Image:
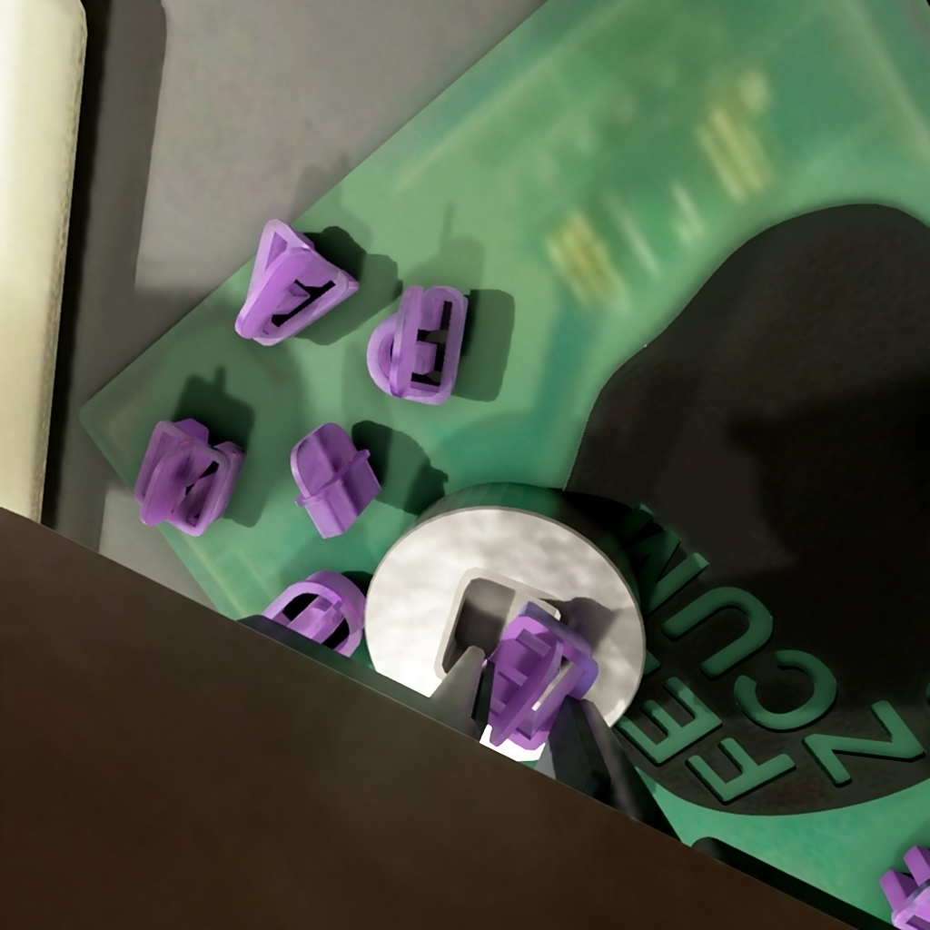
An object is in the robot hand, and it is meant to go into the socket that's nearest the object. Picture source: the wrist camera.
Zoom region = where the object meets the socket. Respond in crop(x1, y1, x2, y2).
crop(380, 450, 750, 820)
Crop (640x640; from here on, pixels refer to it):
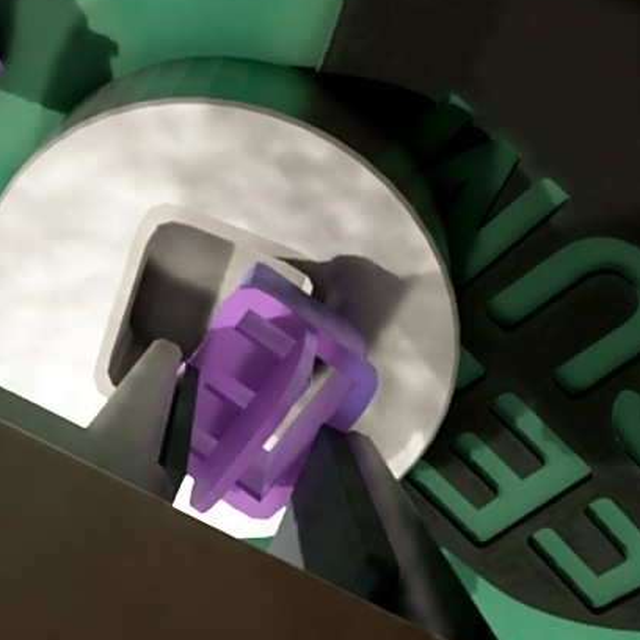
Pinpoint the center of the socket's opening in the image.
(204, 332)
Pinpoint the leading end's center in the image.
(263, 361)
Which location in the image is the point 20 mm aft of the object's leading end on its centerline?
(246, 445)
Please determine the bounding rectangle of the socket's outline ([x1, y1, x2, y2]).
[96, 212, 321, 447]
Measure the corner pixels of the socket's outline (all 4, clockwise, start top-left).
(157, 212), (321, 276), (248, 447), (96, 383)
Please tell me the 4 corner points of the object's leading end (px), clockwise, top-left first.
(256, 257), (371, 337), (271, 462), (162, 384)
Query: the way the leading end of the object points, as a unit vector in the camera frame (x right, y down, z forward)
[0.21, -0.18, 0.96]
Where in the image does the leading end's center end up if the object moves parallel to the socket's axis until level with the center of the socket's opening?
(266, 347)
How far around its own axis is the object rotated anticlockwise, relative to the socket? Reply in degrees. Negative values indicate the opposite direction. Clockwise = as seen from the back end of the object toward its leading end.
-13.7
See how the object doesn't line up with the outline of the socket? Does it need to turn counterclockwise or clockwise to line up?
counterclockwise
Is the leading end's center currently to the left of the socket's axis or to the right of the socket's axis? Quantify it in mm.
Right, 8.9 mm
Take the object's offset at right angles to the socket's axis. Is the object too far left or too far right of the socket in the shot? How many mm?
Right, 8.9 mm
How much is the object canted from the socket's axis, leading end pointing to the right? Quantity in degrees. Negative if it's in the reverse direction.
1.0
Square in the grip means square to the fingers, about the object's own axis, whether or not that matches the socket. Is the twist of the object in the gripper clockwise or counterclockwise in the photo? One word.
clockwise
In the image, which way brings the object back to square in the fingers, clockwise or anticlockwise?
anticlockwise
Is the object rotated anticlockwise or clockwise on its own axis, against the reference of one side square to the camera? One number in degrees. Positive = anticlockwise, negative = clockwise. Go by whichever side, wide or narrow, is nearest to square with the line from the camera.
-23.0
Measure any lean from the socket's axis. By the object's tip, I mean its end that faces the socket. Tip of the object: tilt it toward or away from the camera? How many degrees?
Toward, 4.2°
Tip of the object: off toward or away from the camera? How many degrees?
Away, 4.2°
